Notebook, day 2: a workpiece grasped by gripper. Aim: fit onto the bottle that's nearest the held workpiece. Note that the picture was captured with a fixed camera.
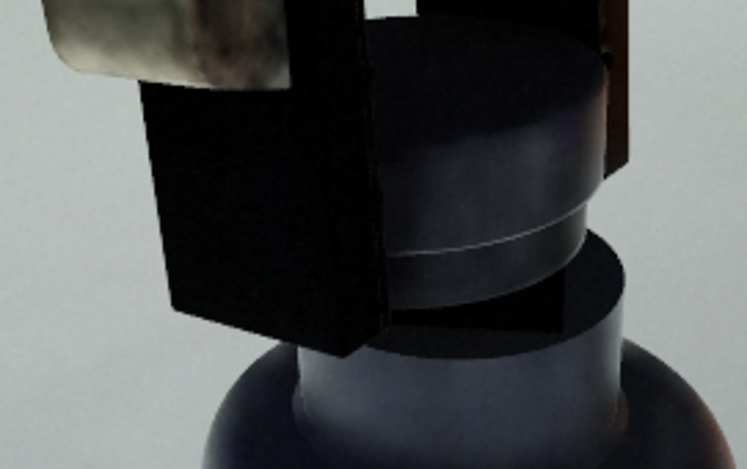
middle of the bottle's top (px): (453, 271)
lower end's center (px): (398, 226)
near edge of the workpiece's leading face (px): (396, 309)
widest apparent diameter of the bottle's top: 330 px
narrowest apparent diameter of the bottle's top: 161 px
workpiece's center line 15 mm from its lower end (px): (393, 91)
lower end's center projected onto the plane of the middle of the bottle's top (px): (398, 247)
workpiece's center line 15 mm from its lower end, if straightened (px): (393, 94)
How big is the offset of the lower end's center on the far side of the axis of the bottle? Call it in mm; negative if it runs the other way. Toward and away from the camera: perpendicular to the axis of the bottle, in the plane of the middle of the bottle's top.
5.0
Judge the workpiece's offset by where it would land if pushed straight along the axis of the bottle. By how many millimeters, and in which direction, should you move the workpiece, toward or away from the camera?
5.0 mm toward the camera
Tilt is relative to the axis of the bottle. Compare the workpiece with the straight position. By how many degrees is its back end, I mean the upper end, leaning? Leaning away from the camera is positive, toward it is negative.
+3°
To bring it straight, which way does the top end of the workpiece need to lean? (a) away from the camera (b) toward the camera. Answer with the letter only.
b
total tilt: 3°
